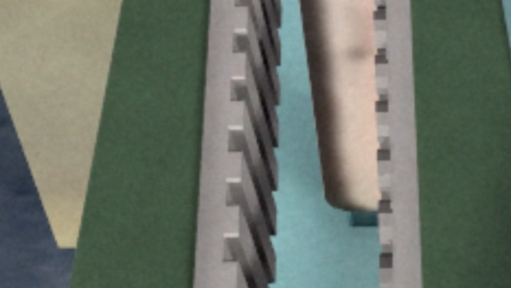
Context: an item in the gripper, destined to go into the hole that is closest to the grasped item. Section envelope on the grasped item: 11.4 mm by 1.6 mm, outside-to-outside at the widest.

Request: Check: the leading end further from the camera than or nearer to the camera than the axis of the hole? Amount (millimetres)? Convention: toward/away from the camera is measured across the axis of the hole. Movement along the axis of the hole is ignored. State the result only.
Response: further, 1 mm
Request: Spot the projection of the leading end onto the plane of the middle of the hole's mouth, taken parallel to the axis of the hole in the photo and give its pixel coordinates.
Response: (369, 215)
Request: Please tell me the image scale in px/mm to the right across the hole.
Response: 7.5
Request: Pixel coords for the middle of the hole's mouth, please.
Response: (393, 216)
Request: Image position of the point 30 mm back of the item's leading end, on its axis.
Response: (352, 43)
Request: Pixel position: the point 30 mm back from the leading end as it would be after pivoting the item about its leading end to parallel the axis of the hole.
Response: (353, 79)
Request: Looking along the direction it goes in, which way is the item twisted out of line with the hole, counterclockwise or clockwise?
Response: It's twisted 3.1° counterclockwise out of line.
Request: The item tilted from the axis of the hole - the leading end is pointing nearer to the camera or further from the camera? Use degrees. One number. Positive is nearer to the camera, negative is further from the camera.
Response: 10.6
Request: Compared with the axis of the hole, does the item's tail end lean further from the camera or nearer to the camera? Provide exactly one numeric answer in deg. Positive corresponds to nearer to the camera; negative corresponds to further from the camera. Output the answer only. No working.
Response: -10.6
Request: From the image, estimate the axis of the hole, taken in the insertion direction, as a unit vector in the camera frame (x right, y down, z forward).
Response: [0.06, 0.69, 0.72]
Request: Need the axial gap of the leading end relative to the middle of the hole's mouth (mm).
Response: 2 mm
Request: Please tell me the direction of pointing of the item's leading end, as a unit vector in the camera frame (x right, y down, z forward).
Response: [0.07, 0.81, 0.58]
